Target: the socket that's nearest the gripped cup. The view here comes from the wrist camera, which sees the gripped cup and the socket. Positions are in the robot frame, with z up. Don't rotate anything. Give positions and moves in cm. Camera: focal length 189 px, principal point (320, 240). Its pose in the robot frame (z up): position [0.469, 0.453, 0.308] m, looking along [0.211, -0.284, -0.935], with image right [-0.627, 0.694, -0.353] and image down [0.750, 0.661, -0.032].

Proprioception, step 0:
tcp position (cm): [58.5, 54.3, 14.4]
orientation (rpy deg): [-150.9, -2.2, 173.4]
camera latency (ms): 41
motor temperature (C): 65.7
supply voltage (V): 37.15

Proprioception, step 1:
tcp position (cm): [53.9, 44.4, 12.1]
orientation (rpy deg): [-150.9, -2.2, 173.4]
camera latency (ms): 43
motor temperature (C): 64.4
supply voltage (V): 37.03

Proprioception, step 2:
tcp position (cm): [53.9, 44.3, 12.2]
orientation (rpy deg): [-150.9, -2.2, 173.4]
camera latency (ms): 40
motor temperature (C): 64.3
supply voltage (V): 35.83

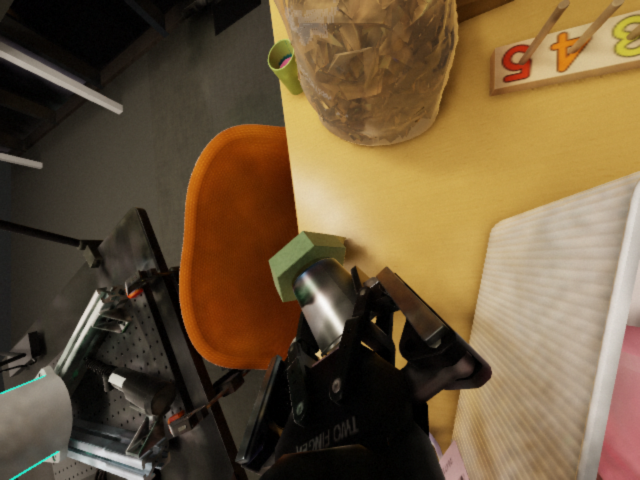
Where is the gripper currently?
[53.9, 44.3, 12.2]
